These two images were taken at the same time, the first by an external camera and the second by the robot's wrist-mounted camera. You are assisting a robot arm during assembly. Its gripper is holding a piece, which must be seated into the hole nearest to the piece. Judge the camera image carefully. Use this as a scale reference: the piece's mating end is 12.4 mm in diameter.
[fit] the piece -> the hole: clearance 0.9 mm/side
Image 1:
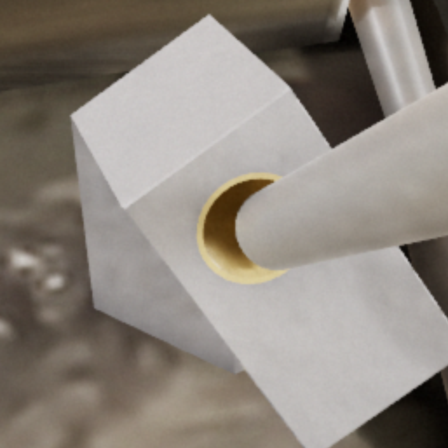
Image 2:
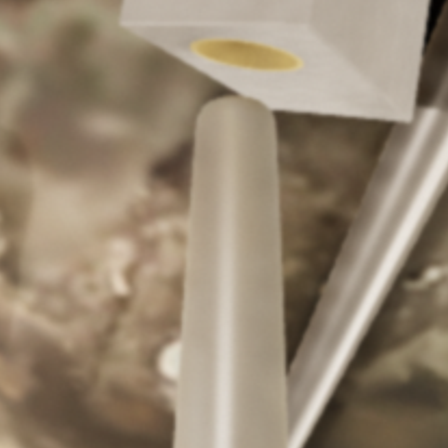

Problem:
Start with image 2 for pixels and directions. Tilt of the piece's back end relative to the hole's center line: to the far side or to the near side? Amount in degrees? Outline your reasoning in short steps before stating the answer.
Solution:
If it were straight, the piece would be seen about 80° from end-on
It's seen about 53° from end-on
Its back end leans 80 - 53 = 27° to the near side, so its leading end points to the far side
So: Near side, 27°
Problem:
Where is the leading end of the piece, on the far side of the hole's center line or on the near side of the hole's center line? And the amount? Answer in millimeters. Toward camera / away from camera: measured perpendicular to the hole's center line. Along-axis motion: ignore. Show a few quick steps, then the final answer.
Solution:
Image 2: leading end at [236, 116], hole at [246, 55]
Image 1: leading end at [272, 230], hole at [254, 228]
Let g be the gap along the axis, d the offset away from image 2's camera, and s the offset to the right in image 2
s ≈ -0.1 mm
In image 2 it looks 8.4 mm out along the axis: 0.97 g + 0.25 d = 8.4
In image 1 it looks 1.5 mm out along the axis: 0.45 g + 0.78 d + 0.43 s = 1.5
Solving: g = 9.6 mm, d = -3.5 mm
So: Near side, 3.5 mm
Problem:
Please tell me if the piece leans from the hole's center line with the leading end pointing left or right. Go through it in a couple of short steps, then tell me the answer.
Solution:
Leading end at [236, 116]
30 mm back along its center line: [233, 317]
If it were straight, that would be at [200, 334]
The difference has a component of 28.2 px right
At about 7.91 px/mm, that's 28.2 / 7.91 = 3.6 mm
Its back end leans asin(3.6 / 30) = 7° that way, so its leading end points left
So: Left
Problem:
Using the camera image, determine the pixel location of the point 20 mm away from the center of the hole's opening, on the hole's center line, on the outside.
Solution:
[223, 194]
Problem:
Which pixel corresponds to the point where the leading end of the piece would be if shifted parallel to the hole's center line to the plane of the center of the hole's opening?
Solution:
[247, 49]
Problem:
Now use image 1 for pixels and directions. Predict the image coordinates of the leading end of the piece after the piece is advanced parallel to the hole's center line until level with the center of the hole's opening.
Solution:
[251, 204]
